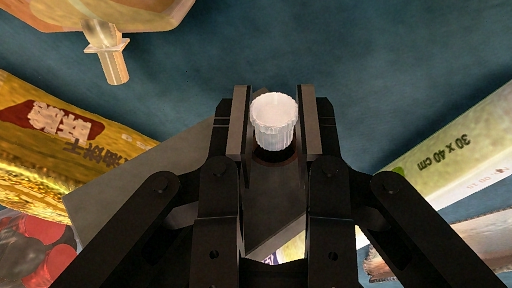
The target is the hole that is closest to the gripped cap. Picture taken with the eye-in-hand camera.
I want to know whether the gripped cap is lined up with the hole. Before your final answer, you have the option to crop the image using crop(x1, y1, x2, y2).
crop(200, 90, 330, 220)
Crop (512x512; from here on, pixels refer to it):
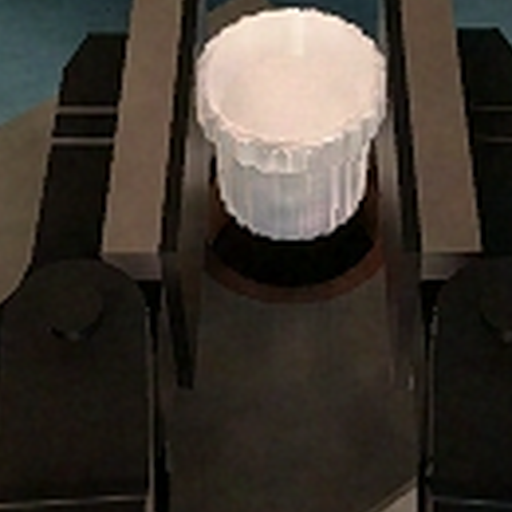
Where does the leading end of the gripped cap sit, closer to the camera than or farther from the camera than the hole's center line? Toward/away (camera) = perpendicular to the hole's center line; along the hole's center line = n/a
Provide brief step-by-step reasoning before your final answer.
Leading end at x=292, y=185, hole at x=291, y=212
Gap along the axis ≈ 11.3 mm
Pushed straight in, it lands at x=293, y=246
Its miss has a component of 33.8 px closer to the camera
Scale that way ≈ 6.96 px/mm
Offset = 33.8 / 6.96 = 4.9 mm
=> closer
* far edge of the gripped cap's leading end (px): x=291, y=129
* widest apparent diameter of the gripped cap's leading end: 147 px
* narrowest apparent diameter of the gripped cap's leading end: 114 px
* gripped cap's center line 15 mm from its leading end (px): x=290, y=91
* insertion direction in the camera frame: [0.05, 0.61, 0.79]
